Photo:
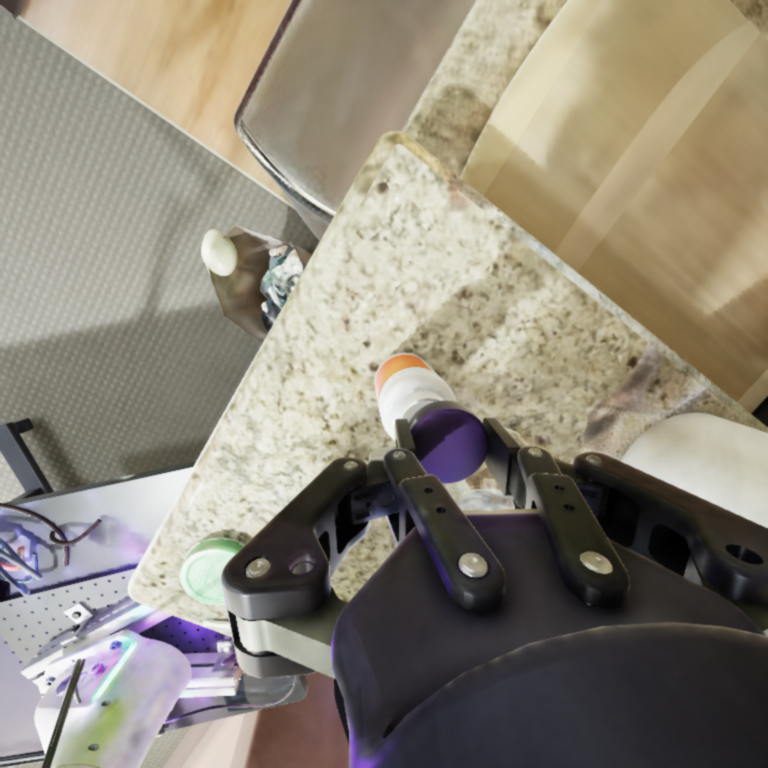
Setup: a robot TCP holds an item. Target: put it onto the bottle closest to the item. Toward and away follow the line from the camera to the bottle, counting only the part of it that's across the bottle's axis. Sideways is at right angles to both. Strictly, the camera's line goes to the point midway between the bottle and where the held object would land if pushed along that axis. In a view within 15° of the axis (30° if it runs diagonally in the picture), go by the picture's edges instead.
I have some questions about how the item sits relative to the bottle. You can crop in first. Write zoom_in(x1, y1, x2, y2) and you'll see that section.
zoom_in(370, 360, 490, 480)
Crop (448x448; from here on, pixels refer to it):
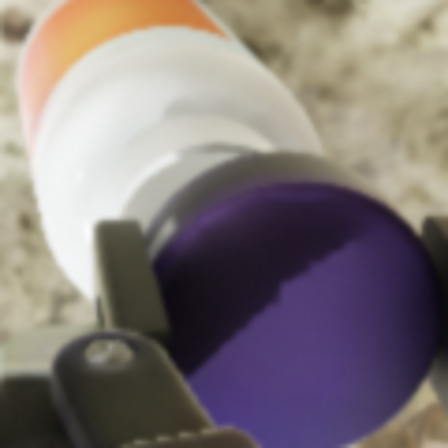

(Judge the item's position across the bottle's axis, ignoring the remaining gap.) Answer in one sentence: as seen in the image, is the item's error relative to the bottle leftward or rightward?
Its error is rightward.

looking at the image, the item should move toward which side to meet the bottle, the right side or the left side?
the left side
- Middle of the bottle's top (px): [211, 246]
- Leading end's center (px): [270, 283]
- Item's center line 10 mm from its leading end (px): [287, 315]
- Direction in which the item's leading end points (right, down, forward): [-0.06, -0.28, 0.96]
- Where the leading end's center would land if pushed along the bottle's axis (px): [239, 231]
